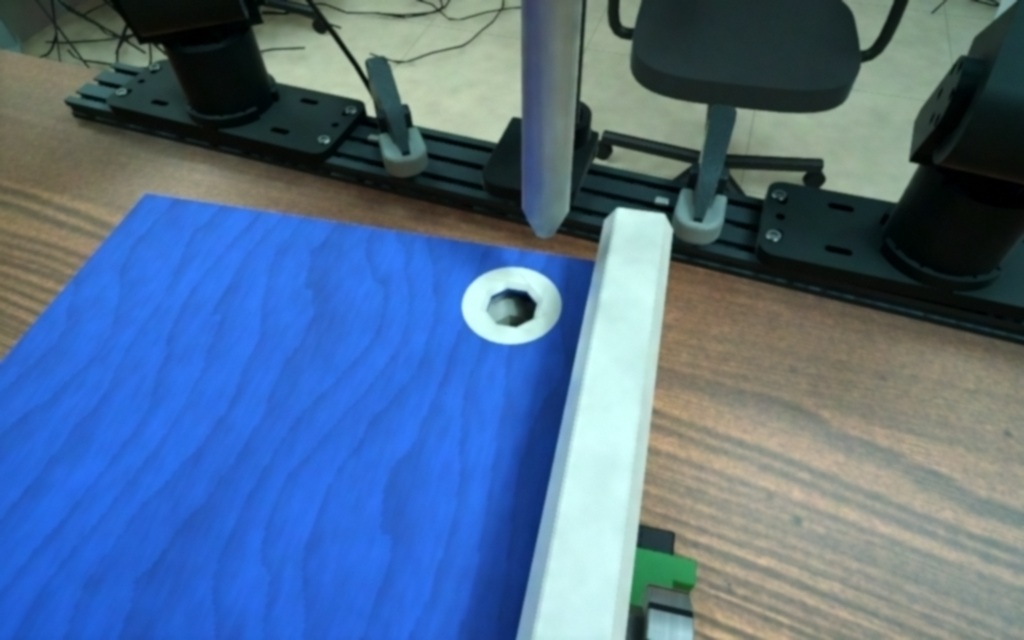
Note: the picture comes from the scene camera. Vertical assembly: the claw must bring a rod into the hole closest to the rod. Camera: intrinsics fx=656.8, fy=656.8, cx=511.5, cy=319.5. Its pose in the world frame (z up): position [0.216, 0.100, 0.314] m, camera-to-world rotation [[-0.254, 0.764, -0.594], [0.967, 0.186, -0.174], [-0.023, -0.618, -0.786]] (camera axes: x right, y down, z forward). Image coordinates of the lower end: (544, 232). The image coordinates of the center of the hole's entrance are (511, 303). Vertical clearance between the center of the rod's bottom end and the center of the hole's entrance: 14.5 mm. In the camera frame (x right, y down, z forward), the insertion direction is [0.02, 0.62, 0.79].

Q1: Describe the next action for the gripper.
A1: Tilt the rod's tail end 2° to the near side, pivoting on its lower end. Move the rod 0.58 cm left and 0.34 cm to the near side. Then push it straight in.

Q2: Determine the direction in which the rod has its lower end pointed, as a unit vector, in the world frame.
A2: [0.04, 0.00, -1.00]

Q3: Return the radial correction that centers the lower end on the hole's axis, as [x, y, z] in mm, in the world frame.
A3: [4.8, -4.8, 0.0]

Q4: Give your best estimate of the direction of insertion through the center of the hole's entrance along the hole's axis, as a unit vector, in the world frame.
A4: [0.00, 0.00, -1.00]

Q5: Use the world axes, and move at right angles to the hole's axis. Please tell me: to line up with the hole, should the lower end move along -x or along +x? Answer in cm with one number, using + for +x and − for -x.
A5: 0.48
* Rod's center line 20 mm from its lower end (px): (547, 128)
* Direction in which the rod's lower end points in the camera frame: [0.02, 0.65, 0.76]
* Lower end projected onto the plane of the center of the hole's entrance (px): (543, 289)
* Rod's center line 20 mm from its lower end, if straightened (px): (547, 131)
